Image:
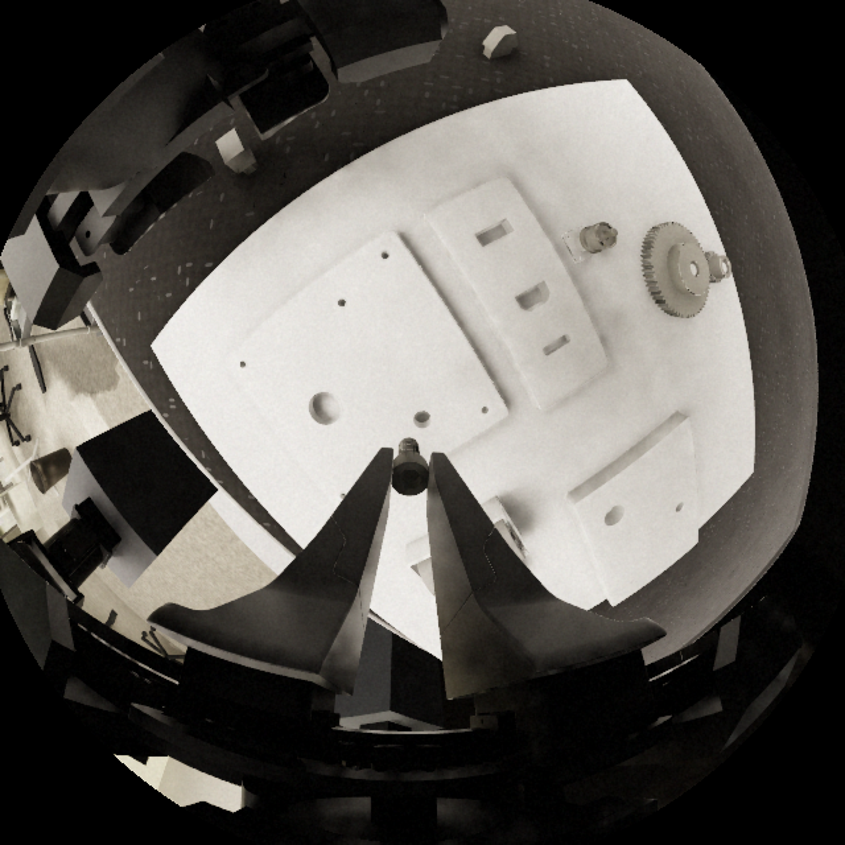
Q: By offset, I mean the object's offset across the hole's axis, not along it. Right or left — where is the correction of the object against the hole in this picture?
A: Right
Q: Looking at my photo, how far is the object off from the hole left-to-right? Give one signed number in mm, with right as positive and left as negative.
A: -6.9 mm
